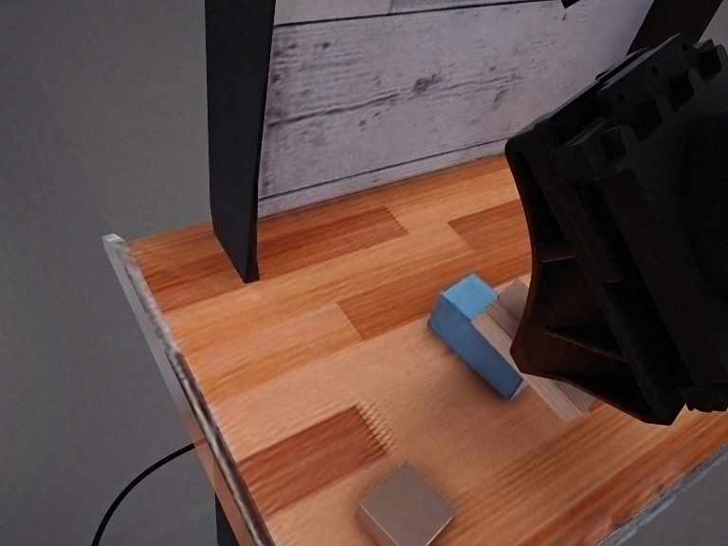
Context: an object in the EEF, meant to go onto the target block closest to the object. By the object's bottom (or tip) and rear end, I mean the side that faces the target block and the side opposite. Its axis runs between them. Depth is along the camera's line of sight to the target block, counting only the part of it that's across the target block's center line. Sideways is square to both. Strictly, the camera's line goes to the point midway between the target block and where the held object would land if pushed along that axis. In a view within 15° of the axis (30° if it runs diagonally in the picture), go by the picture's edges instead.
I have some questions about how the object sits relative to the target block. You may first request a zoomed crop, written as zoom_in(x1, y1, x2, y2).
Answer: zoom_in(308, 126, 728, 546)
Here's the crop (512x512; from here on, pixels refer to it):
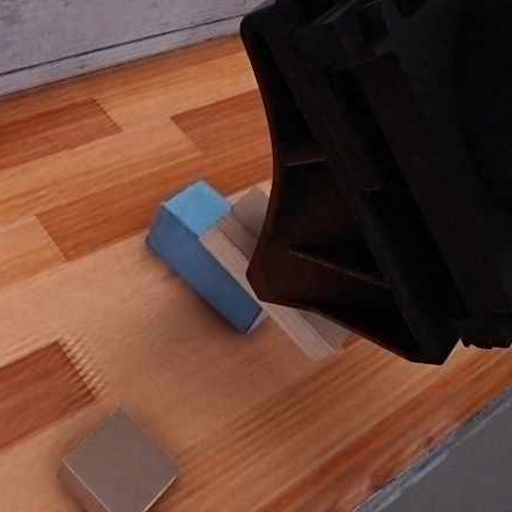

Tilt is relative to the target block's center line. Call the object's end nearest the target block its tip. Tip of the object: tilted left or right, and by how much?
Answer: Left by 14°

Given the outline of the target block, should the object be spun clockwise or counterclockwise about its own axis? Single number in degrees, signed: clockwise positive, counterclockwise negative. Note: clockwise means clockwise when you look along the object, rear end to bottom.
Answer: 6

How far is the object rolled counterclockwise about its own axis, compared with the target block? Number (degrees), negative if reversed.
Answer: 6

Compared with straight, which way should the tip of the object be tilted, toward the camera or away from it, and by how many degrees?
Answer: Toward the camera, 10°

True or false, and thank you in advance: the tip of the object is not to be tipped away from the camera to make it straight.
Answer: True

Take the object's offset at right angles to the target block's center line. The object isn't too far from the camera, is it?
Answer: No, it isn't.

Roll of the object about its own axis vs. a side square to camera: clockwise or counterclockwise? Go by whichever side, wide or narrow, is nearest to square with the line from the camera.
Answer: counterclockwise
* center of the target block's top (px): (232, 233)
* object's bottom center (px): (274, 277)
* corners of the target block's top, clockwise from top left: (159, 201), (200, 176), (309, 265), (269, 299)
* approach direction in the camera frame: [-0.17, 0.68, 0.71]
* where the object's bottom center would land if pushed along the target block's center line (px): (259, 299)
